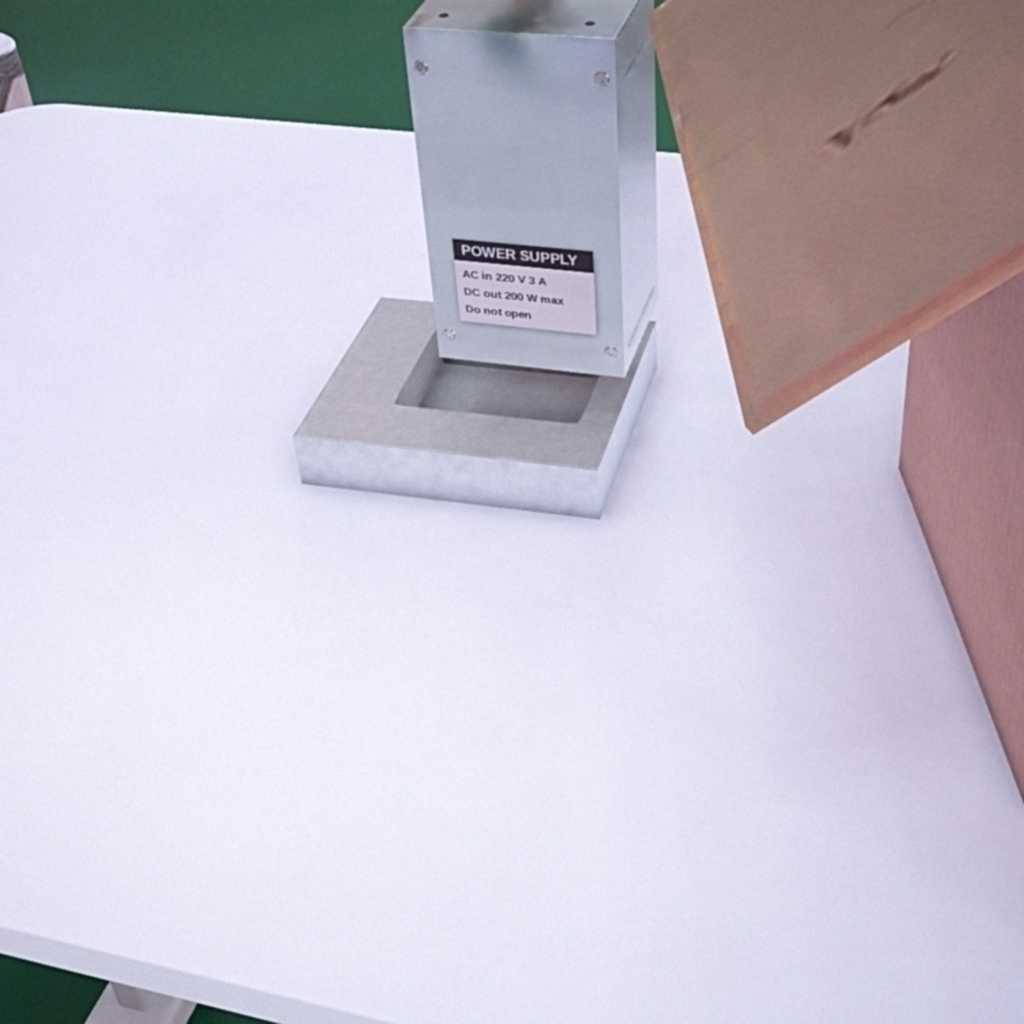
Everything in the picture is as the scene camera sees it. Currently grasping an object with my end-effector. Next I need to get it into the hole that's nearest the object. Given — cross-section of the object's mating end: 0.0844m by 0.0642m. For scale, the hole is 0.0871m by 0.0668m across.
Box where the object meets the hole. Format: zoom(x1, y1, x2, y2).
zoom(200, 0, 800, 600)
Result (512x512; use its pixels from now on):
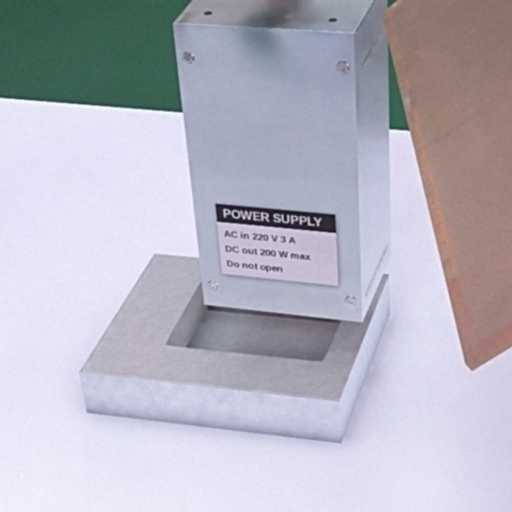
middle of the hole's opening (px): [260, 318]
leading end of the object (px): [299, 279]
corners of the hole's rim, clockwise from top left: [202, 277], [353, 291], [323, 362], [164, 345]
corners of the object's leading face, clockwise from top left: [241, 241], [390, 255], [362, 322], [204, 304]
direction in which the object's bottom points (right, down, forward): [0.07, 0.78, 0.62]
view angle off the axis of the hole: 56°
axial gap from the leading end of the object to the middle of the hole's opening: 28.9 mm
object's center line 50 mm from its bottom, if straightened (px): [293, 194]
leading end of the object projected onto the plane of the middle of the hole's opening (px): [302, 325]
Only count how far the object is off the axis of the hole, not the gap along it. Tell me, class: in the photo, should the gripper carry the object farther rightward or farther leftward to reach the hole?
It should carry it farther leftward.
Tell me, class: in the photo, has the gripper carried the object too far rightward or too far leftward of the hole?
It has carried it too far rightward.
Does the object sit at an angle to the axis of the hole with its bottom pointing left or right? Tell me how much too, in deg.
0°
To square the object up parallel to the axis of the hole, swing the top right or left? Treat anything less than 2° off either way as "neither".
neither
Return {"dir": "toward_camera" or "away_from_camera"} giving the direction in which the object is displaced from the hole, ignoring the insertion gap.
{"dir": "toward_camera"}
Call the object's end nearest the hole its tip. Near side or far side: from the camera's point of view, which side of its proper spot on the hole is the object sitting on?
Near side
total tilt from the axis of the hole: 0°
